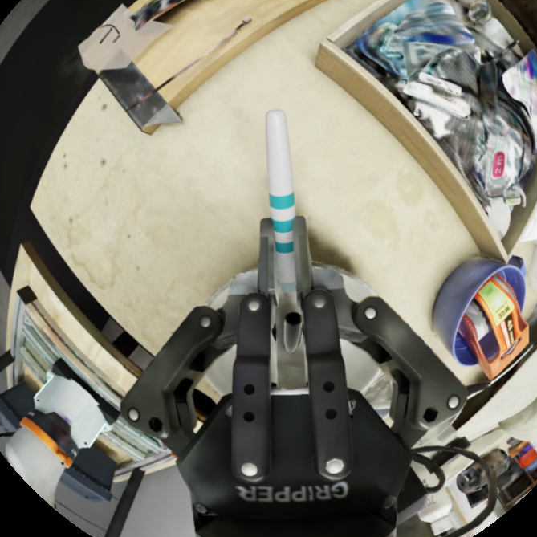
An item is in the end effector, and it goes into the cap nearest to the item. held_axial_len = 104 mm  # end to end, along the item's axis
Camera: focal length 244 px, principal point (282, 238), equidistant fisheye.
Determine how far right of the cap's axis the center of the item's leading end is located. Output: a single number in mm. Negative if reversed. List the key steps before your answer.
Leading end at (288, 294), cap at (293, 318)
Gap along the axis ≈ 30.4 mm
Pushed straight in, it lands at (287, 321)
Its miss has a component of 5.9 px left
Scale that way ≈ 1.42 px/mm
Offset = 5.9 / 1.42 = 4.2 mm
Answer: -4.2
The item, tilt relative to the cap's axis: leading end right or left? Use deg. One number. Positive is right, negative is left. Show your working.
Leading end at (288, 294)
50 mm back along its center line: (283, 225)
If it were straight, that would be at (292, 226)
The difference has a component of 8.8 px left
At about 2.11 px/mm, that's 8.8 / 2.11 = 4.2 mm
Its rear end leans asin(4.2 / 50) = 5° that way, so its leading end points right
Answer: 5
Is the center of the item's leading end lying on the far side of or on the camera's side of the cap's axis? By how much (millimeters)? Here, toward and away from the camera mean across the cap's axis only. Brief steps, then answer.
Leading end at (288, 294), cap at (293, 318)
Gap along the axis ≈ 30.4 mm
Pushed straight in, it lands at (287, 321)
Its miss has a component of 3.8 px towards the camera
Scale that way ≈ 1.16 px/mm
Offset = 3.8 / 1.16 = 3.3 mm
Answer: 3.3 mm to the camera's side
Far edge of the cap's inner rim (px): (294, 312)
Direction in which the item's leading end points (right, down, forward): [0.07, 0.80, 0.60]
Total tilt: 5°
